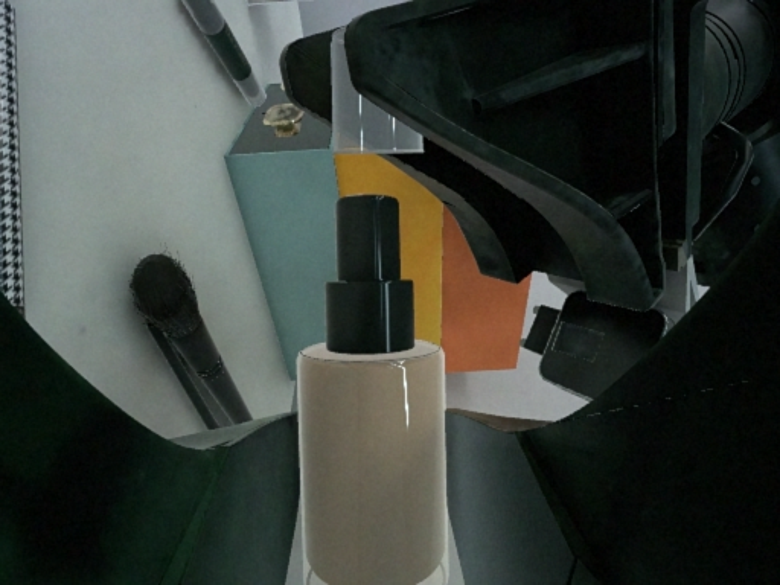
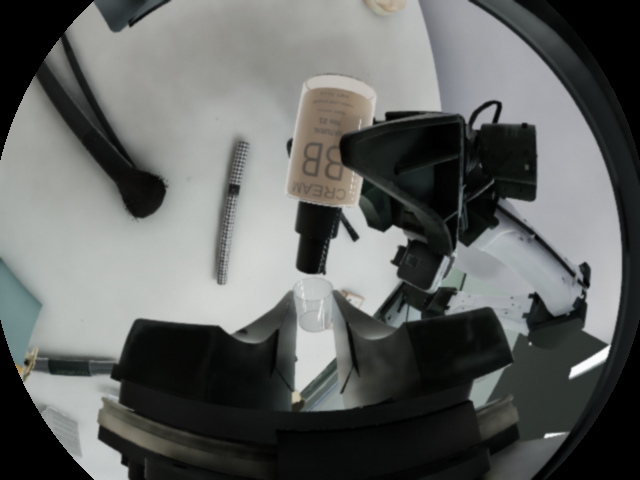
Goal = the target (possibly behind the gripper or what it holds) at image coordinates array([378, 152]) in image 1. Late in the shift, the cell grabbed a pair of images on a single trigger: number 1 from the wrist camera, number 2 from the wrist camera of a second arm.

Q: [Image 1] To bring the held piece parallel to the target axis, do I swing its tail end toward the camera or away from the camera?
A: Away
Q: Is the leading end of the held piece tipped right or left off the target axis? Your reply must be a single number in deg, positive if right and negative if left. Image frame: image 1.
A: 0
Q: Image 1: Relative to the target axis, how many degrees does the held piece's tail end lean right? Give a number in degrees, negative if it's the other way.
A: 0
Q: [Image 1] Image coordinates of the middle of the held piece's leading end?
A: (366, 198)
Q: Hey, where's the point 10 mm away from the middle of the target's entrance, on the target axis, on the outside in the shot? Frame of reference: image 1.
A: (378, 194)
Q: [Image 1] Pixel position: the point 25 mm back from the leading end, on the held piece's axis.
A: (369, 298)
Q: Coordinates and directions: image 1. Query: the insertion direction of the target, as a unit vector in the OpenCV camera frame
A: [-0.01, -0.96, -0.28]
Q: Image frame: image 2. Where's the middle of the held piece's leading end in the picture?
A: (309, 269)
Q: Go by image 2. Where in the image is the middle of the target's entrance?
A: (313, 288)
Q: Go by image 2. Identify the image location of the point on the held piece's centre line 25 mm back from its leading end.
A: (317, 224)
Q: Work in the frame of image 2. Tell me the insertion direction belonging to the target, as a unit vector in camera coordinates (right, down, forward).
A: [0.02, 0.91, 0.41]
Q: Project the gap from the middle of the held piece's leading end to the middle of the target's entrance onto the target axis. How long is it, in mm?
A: 11.0 mm
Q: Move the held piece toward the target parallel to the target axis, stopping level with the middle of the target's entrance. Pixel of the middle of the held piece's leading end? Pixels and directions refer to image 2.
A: (310, 285)
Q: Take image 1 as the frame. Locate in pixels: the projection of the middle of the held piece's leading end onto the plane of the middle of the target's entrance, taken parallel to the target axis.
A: (365, 152)
